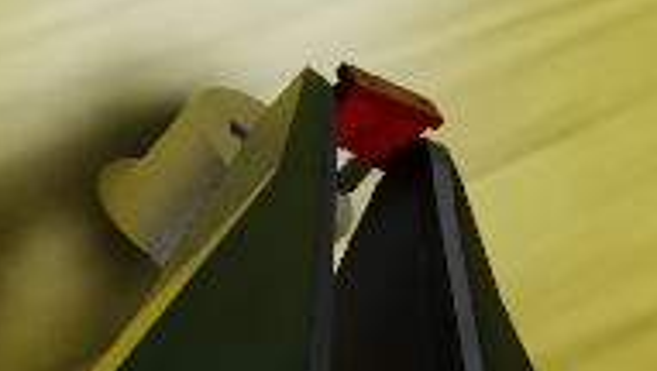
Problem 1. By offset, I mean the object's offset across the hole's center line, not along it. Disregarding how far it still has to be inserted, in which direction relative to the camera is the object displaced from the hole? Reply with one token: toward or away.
toward
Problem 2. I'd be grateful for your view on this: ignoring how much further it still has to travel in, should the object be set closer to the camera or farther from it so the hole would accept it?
farther
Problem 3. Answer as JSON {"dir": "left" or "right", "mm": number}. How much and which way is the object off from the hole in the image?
{"dir": "right", "mm": 7.2}
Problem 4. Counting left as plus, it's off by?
-7.2 mm
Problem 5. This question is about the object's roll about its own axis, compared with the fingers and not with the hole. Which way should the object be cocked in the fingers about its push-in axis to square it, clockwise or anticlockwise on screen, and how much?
clockwise, 21°
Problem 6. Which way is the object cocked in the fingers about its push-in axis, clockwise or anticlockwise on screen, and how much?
anticlockwise, 21°
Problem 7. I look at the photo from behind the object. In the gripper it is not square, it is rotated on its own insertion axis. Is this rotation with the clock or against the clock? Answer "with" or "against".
against
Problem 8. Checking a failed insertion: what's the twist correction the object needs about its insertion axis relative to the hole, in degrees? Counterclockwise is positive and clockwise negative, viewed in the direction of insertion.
-21°
